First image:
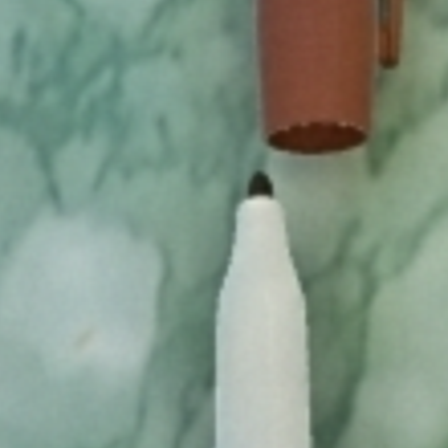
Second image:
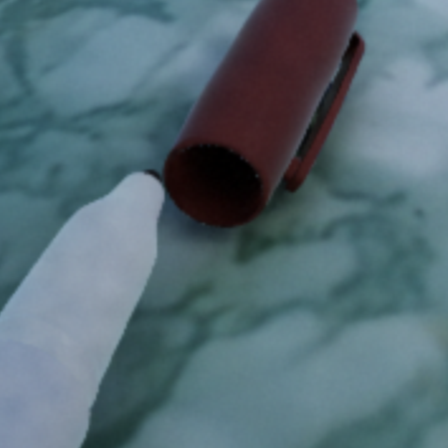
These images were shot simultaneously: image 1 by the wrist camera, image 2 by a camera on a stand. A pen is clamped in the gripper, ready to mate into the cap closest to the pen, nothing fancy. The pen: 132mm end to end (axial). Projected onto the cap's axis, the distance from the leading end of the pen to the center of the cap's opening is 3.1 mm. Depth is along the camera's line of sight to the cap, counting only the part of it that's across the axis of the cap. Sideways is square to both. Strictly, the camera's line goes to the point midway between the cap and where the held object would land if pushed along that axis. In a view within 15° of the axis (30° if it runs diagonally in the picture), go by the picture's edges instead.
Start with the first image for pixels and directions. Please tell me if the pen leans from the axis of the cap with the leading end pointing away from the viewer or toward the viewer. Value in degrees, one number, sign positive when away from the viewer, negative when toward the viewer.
10

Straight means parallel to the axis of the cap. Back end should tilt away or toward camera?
away

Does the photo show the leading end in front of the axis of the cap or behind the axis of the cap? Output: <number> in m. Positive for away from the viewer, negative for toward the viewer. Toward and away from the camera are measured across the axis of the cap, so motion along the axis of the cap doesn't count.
-0.0005
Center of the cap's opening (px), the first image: [317, 139]
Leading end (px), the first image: [260, 171]
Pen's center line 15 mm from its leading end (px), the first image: [261, 324]
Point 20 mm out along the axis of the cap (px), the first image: [319, 350]
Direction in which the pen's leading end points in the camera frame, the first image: [0.00, -0.99, 0.16]
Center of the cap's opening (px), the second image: [214, 185]
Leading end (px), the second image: [153, 174]
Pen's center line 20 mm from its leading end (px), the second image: [81, 293]
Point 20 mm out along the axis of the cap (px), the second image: [140, 330]
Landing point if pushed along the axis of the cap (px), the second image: [165, 156]
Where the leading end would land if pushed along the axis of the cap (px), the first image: [259, 139]
